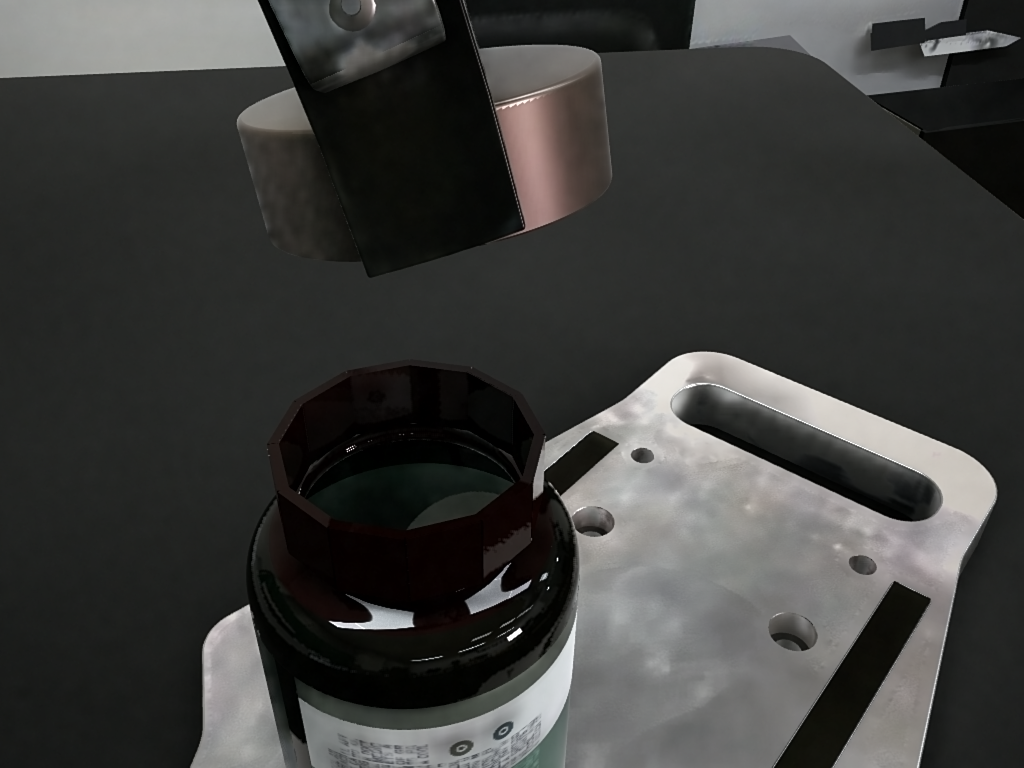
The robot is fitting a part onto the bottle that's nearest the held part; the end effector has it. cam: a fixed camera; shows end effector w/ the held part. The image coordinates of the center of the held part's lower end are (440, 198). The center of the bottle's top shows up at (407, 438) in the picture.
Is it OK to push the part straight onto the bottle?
No. Swing the part's rear end 8 degrees right and 11 degrees closer to the camera, pivoting on its leading end. Shift the part 8 mm left and 9 mm closer to the camera. Then push it straight on.
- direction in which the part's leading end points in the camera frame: [0.15, 0.88, 0.45]
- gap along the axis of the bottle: 41 mm
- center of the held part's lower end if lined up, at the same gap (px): (392, 228)
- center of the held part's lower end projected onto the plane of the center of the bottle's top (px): (447, 404)
